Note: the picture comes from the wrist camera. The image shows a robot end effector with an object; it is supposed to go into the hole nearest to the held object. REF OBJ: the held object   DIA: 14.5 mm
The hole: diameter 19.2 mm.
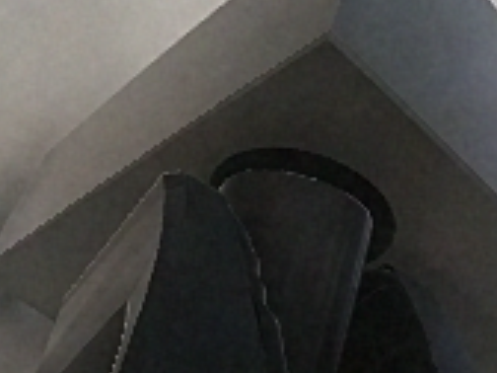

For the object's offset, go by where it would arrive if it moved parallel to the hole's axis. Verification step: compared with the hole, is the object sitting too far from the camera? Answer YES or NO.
NO

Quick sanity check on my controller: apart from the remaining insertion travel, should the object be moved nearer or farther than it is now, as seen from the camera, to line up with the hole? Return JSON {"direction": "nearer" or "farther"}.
{"direction": "farther"}

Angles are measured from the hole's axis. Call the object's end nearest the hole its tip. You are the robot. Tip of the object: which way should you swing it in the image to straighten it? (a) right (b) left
a

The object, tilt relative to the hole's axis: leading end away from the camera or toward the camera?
Toward

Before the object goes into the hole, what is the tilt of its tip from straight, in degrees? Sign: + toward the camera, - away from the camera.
+11.3°
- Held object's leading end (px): (296, 208)
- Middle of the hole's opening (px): (300, 214)
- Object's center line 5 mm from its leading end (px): (283, 258)
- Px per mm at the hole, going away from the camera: 5.8
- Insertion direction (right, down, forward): [0.29, -0.76, 0.58]
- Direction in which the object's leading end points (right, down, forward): [0.27, -0.87, 0.42]
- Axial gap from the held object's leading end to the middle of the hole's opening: 3 mm
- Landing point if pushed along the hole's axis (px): (304, 183)
